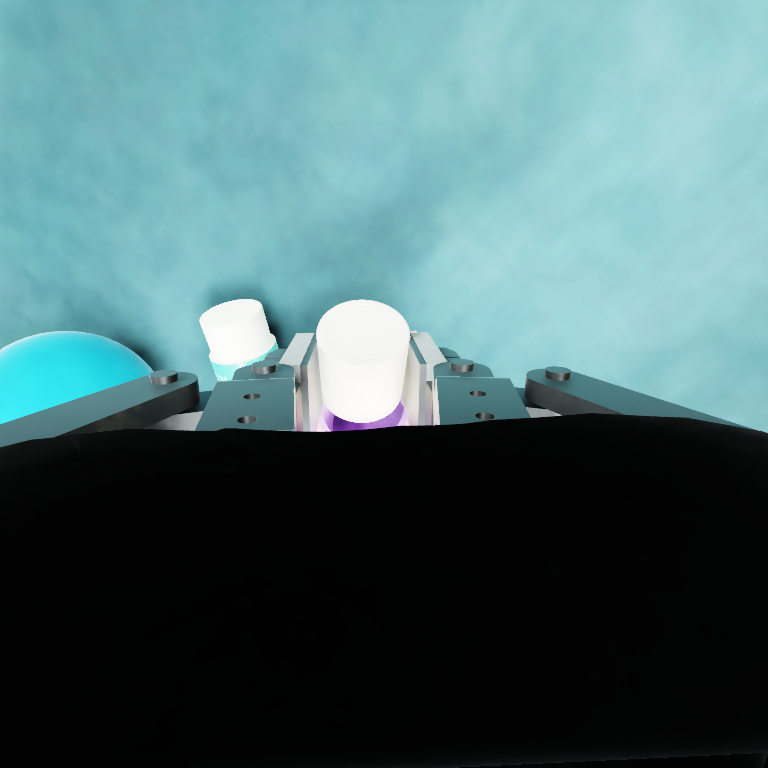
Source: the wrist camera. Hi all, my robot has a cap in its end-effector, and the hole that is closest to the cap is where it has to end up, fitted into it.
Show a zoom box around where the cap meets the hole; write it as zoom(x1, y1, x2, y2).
zoom(310, 310, 490, 490)
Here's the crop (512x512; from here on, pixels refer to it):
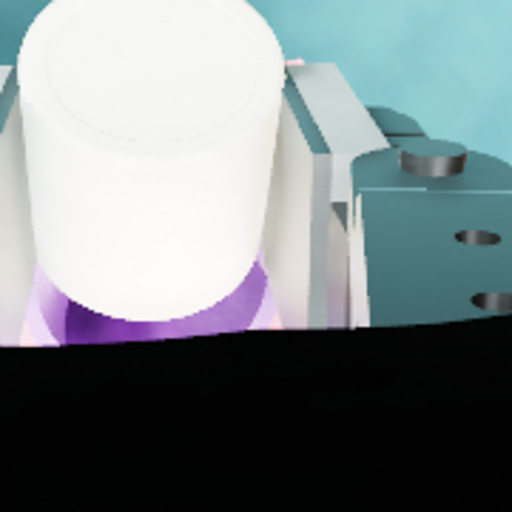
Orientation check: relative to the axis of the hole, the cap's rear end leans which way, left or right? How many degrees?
13 degrees right
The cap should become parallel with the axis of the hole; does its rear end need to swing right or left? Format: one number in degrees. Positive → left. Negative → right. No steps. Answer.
13
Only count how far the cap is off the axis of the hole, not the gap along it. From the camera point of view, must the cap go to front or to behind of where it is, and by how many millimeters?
To front, 3.6 mm
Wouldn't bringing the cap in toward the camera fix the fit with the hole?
Yes
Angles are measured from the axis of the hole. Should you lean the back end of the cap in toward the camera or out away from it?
toward
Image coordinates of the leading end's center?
(146, 224)
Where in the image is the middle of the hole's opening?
(151, 271)
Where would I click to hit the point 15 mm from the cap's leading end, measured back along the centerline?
(149, 135)
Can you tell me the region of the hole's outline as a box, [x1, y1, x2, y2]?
[35, 167, 267, 382]
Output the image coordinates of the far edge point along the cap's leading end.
(110, 139)
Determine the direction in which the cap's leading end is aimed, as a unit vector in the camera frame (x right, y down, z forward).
[-0.06, 0.60, 0.80]
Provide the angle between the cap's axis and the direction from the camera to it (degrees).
36
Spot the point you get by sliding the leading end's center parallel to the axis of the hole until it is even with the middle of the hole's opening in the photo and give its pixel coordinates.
(151, 239)
